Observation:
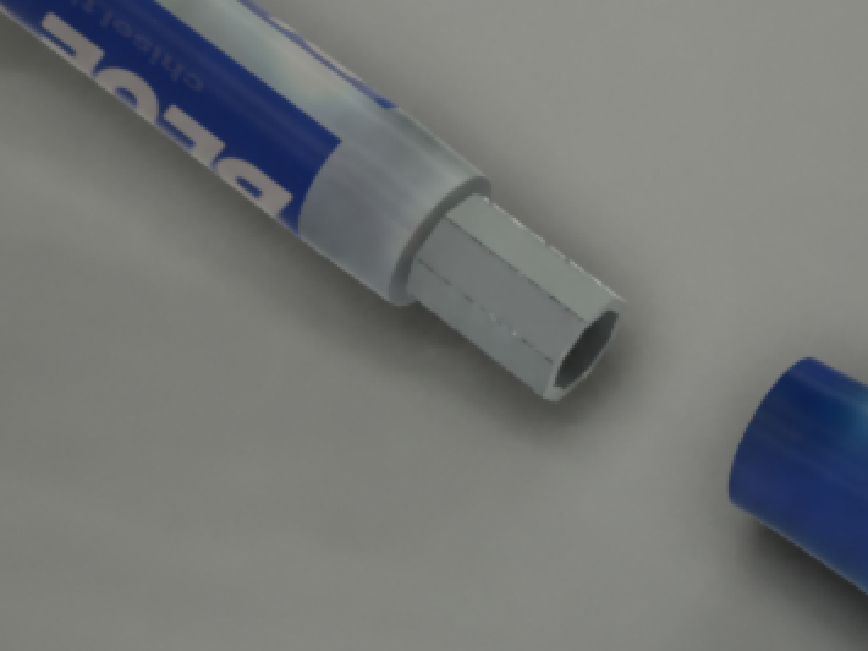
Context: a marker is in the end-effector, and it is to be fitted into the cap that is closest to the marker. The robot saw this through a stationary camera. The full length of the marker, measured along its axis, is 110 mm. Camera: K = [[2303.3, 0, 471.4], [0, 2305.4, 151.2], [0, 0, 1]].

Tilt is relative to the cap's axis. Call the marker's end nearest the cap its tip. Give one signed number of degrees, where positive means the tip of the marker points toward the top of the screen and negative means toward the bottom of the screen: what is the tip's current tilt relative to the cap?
-7

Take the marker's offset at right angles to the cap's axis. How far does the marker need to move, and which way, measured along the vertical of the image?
2.0 mm toward the top

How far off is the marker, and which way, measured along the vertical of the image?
2.0 mm toward the bottom

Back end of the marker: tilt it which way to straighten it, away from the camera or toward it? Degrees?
Away from the camera, 8°
